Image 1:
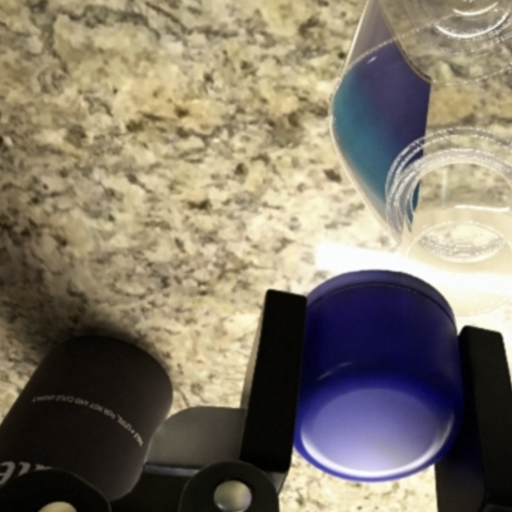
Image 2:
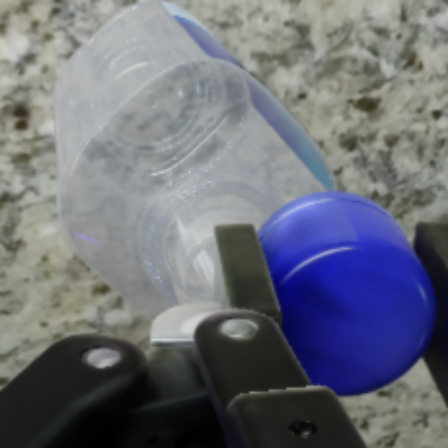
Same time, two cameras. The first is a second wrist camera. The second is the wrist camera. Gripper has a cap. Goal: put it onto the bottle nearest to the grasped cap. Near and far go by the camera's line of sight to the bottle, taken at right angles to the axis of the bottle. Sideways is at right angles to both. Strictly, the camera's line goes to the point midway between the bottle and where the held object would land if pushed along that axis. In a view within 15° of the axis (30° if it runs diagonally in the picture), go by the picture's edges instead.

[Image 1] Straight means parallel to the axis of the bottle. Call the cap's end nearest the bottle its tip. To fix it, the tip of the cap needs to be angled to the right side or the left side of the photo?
It needs to be angled to the right side.
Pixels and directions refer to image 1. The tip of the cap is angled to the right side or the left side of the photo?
It is angled to the left side.
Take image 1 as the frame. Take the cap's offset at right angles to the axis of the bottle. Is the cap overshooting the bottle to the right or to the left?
left
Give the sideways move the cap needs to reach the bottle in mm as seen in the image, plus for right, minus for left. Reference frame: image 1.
+16 mm
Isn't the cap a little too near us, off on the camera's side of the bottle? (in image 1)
No
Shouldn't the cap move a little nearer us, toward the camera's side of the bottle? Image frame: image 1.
Yes
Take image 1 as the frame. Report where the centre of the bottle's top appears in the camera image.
(461, 268)
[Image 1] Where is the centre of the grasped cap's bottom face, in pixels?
(374, 331)
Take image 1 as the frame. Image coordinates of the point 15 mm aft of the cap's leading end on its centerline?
(374, 392)
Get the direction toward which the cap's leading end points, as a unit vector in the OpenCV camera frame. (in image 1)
[-0.05, -0.51, 0.86]
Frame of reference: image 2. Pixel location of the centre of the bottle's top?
(238, 284)
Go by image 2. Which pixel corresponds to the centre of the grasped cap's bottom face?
(326, 268)
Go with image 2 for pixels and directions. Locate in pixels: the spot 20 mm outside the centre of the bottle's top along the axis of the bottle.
(258, 328)
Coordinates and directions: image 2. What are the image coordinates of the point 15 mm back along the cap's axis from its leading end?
(341, 304)
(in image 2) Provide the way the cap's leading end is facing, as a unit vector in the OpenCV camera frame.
[-0.04, -0.39, 0.92]
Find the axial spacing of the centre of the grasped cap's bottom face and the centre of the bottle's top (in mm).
14
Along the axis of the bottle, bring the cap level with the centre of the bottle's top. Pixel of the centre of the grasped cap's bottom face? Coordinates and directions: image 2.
(307, 240)
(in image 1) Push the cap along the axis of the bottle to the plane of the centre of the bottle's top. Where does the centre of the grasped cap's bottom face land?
(382, 282)
